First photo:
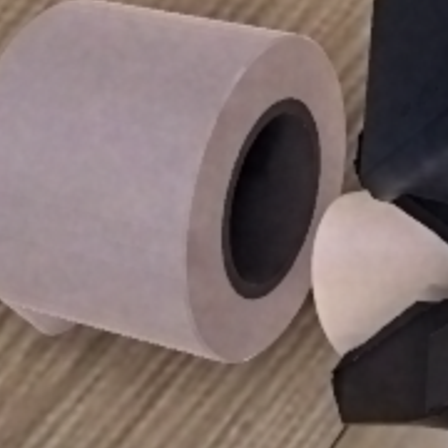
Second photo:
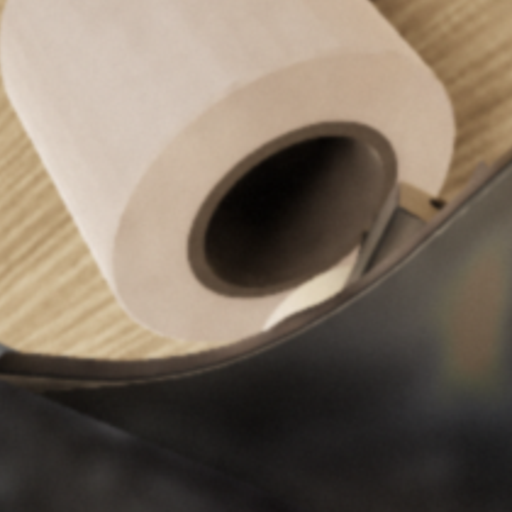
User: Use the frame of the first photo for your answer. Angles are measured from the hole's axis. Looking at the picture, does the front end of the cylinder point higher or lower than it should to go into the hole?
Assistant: lower
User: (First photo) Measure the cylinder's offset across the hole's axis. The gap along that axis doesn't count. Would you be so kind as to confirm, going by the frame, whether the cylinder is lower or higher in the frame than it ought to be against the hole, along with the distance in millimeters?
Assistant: Lower, 10.0 mm
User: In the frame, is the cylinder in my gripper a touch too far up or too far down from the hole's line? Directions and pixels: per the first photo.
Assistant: down
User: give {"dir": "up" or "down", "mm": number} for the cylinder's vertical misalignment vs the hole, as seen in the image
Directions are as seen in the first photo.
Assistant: {"dir": "down", "mm": 10.0}
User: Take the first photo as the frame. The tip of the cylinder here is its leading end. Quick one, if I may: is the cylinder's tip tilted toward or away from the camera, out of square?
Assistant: Away
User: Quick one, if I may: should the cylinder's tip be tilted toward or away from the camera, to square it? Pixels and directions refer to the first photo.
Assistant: Toward
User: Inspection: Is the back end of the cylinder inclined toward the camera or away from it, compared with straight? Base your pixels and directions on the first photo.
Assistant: The back end is inclined 11.9° toward the camera.
